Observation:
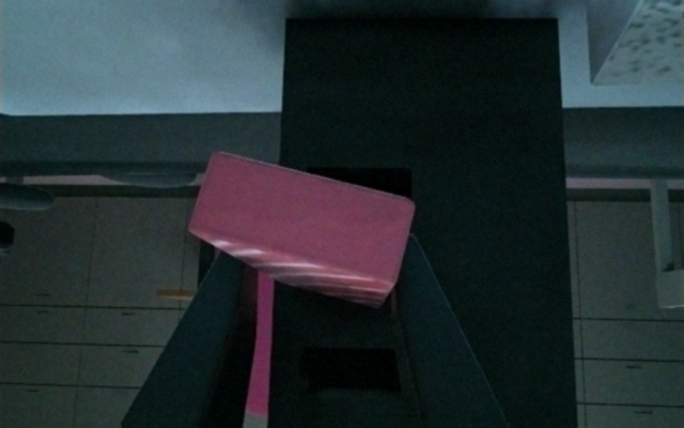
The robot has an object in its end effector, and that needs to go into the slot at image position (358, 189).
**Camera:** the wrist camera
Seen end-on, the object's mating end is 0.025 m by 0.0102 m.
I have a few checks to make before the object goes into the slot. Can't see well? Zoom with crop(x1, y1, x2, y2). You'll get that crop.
crop(240, 78, 590, 428)
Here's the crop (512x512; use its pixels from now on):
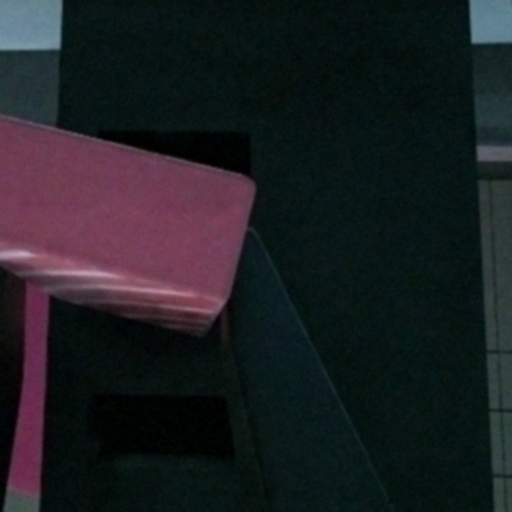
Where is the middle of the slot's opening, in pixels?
(173, 163)
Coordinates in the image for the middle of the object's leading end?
(138, 287)
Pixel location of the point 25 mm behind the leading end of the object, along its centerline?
(128, 271)
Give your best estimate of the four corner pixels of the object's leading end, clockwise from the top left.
(73, 239), (220, 277), (205, 338), (56, 298)
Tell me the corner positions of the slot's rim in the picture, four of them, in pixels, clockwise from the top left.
(97, 130), (251, 131), (250, 197), (94, 195)
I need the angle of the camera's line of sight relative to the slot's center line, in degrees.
13
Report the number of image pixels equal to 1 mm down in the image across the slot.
5.7
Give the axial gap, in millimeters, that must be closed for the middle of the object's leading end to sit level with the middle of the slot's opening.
Unclear from nearly end-on: probably 0 to 11 mm. A look from the side would help.
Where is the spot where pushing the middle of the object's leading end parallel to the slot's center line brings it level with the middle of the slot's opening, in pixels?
(139, 289)
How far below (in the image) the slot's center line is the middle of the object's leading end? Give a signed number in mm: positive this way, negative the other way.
21.2
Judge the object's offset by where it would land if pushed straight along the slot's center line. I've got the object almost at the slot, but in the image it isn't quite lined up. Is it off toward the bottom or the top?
bottom
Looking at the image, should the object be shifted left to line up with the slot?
No
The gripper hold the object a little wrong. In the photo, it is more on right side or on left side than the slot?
Left side
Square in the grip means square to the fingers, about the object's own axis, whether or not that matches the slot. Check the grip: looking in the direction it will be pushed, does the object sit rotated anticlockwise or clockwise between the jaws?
It sits rotated clockwise between the jaws.
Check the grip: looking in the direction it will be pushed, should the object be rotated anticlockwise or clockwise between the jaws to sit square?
It should be rotated anticlockwise between the jaws.
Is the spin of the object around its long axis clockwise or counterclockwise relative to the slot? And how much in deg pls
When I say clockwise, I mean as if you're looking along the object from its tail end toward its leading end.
13 degrees clockwise
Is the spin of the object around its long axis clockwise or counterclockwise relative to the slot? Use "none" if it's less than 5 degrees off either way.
Clockwise
